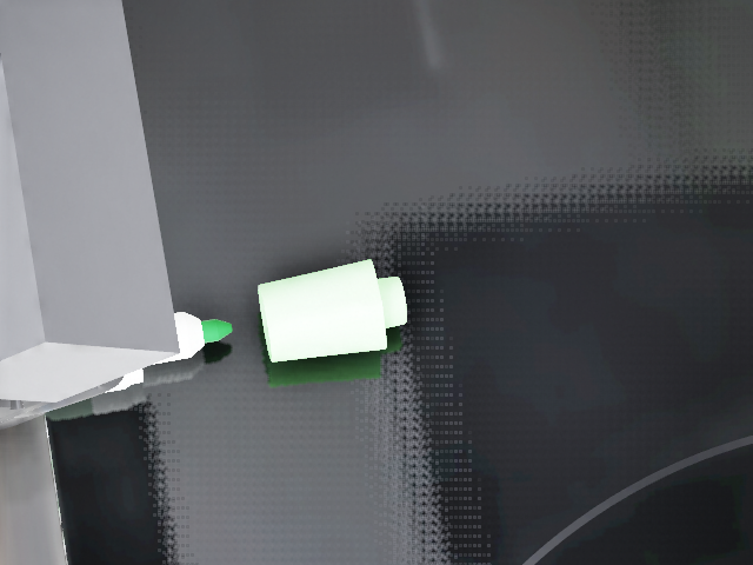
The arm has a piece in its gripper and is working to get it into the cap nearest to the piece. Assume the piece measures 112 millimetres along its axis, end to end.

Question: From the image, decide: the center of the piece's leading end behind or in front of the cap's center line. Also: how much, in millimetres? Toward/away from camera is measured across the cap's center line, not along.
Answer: Hard to tell from this view: probably between 10.0 mm in front and 8.0 mm behind. I'd look again from closer, or from another side.
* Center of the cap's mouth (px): (265, 323)
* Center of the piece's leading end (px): (231, 327)
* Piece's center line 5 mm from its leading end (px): (207, 331)
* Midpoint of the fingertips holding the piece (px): (22, 364)
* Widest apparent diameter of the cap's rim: 71 px
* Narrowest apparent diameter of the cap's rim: 4 px
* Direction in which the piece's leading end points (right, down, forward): [0.98, -0.16, 0.11]
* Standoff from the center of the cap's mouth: 6.6 mm
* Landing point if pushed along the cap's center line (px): (264, 321)
